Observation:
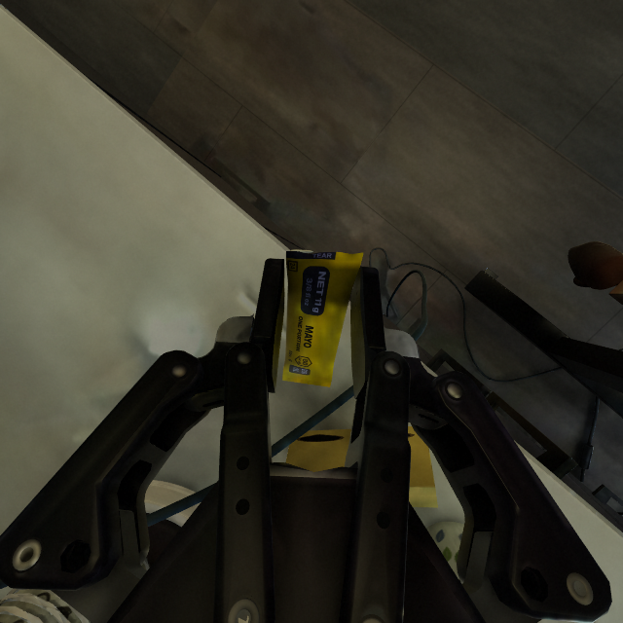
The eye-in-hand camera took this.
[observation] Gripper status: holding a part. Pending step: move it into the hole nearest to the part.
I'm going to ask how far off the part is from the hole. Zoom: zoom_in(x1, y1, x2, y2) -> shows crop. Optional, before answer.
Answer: zoom_in(150, 220, 390, 460)
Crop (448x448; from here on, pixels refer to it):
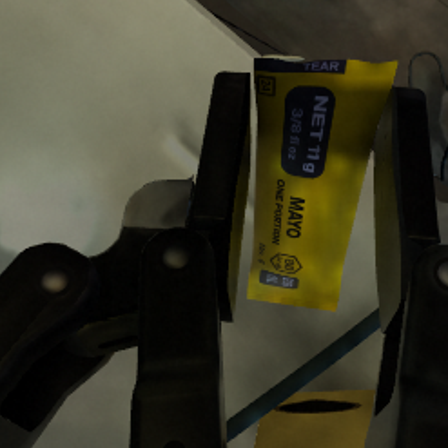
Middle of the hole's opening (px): [316, 406]
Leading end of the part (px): [291, 304]
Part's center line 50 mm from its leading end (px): [305, 209]
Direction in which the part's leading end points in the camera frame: [-0.08, 0.67, 0.74]
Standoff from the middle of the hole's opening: 57 mm
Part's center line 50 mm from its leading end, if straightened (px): [240, 186]
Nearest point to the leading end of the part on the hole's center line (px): [271, 306]
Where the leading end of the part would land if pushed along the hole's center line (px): [334, 405]
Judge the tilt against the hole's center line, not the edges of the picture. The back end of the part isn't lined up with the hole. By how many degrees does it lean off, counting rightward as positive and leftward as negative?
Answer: +14.9°
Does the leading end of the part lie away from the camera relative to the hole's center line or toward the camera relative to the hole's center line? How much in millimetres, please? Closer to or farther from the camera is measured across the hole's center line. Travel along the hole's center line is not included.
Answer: Toward, 3 mm
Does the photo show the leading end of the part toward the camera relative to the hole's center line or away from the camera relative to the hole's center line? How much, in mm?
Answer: Toward, 3 mm
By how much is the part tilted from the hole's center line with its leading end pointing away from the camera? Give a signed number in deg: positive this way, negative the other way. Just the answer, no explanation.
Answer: 19.4
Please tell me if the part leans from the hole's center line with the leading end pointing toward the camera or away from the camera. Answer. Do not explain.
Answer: Away
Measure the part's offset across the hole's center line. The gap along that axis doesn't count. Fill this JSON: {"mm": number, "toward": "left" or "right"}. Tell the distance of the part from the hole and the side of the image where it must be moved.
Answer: {"mm": 6, "toward": "left"}
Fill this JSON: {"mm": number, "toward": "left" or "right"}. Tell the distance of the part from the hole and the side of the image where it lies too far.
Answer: {"mm": 6, "toward": "right"}
